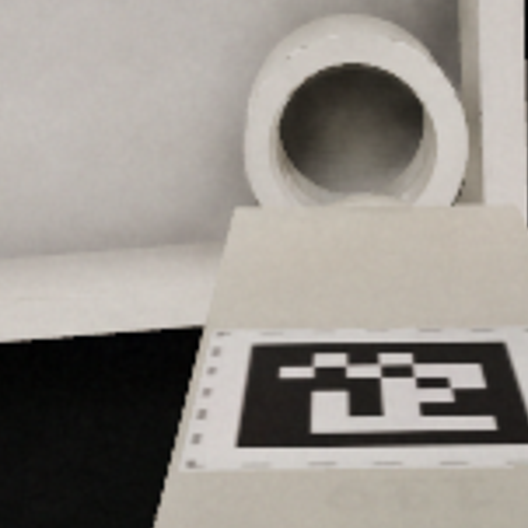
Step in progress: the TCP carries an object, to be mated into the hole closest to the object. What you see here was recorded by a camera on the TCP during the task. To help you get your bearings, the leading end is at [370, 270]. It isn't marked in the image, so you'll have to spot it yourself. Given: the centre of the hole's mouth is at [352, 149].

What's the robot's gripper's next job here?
Shift the object 0.9 mm to the left and 8.9 mm toward the top of the picture. Then guide it straight in.
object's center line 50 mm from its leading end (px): [383, 427]
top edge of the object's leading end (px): [371, 192]
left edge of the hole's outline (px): [268, 149]
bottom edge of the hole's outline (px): [352, 231]
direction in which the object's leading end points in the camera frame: [0.00, -0.41, 0.91]
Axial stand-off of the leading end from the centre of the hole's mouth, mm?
Can't tell exactly from nearly end-on: roughly 24 to 45 mm. A side view would settle it.
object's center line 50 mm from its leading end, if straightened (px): [397, 419]
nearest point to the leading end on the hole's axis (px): [363, 201]
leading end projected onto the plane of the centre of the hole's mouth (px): [358, 209]
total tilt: 1.8 deg
